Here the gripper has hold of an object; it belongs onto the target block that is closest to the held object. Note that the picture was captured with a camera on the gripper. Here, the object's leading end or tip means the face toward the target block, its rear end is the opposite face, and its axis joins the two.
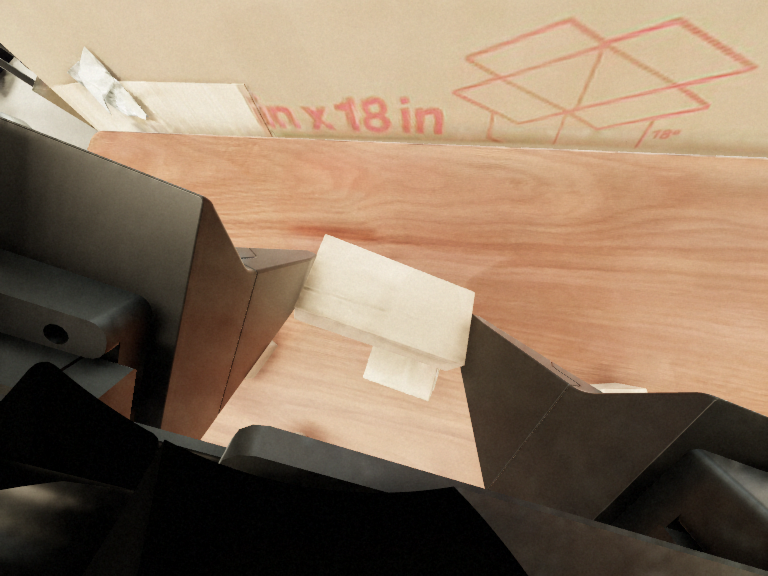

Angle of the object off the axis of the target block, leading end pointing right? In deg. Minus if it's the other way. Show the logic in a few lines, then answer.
Leading end at [383, 310]
10 mm back along its center line: [390, 302]
If it were straight, that would be at [377, 307]
The difference has a component of 12.6 px right
At about 2.72 px/mm, that's 12.6 / 2.72 = 4.6 mm
Its rear end leans asin(4.6 / 10) = 27° that way, so its leading end points left
Answer: -27
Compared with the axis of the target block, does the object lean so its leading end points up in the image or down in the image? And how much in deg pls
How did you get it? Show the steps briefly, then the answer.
Leading end at [383, 310]
10 mm back along its center line: [390, 302]
If it were straight, that would be at [377, 307]
The difference has a component of 5.3 px up in the image
At about 2.76 px/mm, that's 5.3 / 2.76 = 1.9 mm
Its rear end leans asin(1.9 / 10) = 11° that way, so its leading end points down in the image
Answer: down, 11 deg
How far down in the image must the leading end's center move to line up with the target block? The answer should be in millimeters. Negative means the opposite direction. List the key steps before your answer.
Leading end at [383, 310], target block at [404, 355]
Gap along the axis ≈ 16.8 mm
Pushed straight on, it lands at [390, 315]
Its miss has a component of 40.8 px up in the image
Scale that way ≈ 2.32 px/mm
Offset = 40.8 / 2.32 = 17.6 mm
Answer: 17.6
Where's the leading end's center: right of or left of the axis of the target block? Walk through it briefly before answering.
Leading end at [383, 310], target block at [404, 355]
Gap along the axis ≈ 16.8 mm
Pushed straight on, it lands at [390, 315]
Its miss has a component of 12.8 px left
Scale that way ≈ 2.27 px/mm
Offset = 12.8 / 2.27 = 5.6 mm
Answer: left
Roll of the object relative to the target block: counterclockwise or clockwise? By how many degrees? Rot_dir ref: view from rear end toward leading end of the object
counterclockwise, 1 deg
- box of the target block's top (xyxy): [361, 313, 447, 402]
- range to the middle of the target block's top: 13.5 cm
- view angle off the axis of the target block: 8 deg
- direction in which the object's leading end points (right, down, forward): [-0.28, 0.36, 0.89]
